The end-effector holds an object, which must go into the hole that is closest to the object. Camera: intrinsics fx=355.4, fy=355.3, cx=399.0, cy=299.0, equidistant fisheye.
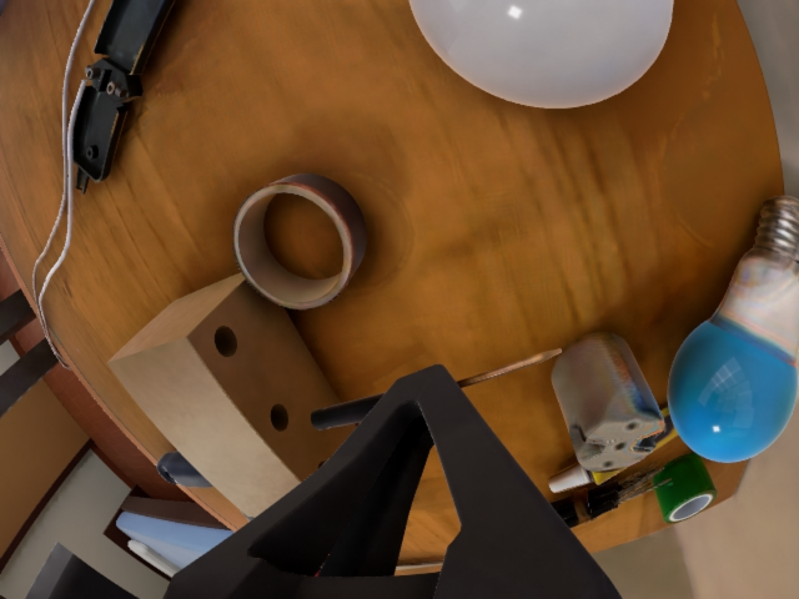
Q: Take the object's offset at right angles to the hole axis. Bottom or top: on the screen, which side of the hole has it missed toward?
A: bottom
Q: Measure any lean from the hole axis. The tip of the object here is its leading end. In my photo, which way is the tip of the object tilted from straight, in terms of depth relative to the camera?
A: Away from the camera
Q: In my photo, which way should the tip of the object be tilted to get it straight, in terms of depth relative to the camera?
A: Toward the camera
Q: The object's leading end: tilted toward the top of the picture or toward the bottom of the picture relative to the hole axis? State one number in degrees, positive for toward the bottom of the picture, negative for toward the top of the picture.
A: +4
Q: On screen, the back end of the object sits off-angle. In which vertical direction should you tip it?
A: Down
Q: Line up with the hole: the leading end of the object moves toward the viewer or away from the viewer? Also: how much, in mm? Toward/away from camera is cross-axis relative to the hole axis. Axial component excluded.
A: Toward, 2.4 mm
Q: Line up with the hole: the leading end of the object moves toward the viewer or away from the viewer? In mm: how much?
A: Toward, 2.4 mm
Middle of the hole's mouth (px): [279, 417]
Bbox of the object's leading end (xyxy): [309, 409, 324, 430]
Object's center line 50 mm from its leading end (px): [452, 386]
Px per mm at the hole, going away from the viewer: 1.8
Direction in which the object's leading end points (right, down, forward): [-0.82, 0.35, 0.44]
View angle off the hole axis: 51°
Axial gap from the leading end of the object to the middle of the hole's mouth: 14.1 mm
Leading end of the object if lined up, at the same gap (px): [312, 414]
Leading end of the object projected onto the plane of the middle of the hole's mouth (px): [284, 423]
